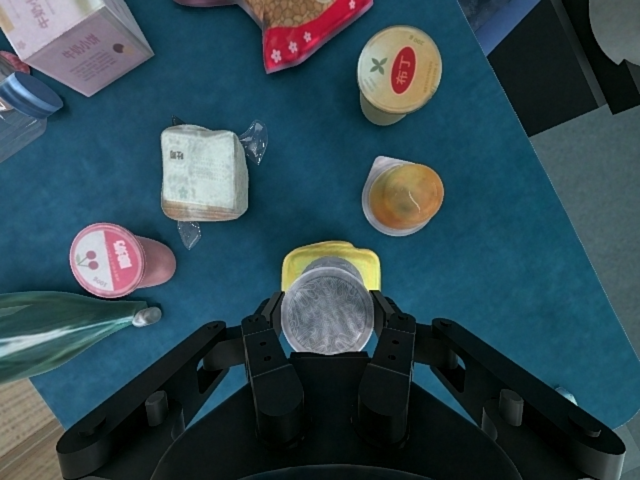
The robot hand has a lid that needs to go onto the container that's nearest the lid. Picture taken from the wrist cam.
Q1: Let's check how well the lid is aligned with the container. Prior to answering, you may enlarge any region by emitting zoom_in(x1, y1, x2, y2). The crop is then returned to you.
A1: zoom_in(230, 200, 400, 370)
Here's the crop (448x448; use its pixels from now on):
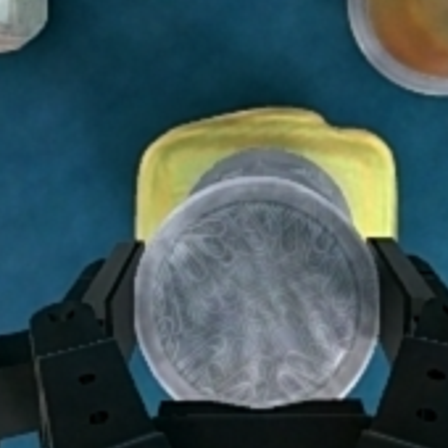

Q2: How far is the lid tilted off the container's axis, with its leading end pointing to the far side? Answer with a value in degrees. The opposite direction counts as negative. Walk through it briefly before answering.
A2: If it were straight, the lid would be seen about 24° from end-on
It's seen about 15° from end-on
Its back end leans 24 - 15 = 9° to the near side, so its leading end points to the far side
=> 9

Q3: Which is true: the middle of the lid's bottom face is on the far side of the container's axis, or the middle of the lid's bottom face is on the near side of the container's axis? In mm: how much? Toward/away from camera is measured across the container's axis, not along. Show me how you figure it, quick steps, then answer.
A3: Leading end at (256, 292), container at (266, 243)
Gap along the axis ≈ 39.5 mm
Pushed straight on, it lands at (254, 243)
Its miss has a component of 1.1 px to the near side
Scale that way ≈ 2.88 px/mm
Offset = 1.1 / 2.88 = 0.4 mm
=> 0.4 mm to the near side

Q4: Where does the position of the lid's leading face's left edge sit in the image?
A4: (139, 298)

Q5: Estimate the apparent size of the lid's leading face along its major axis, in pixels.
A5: 239

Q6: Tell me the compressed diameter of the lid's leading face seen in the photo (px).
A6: 232
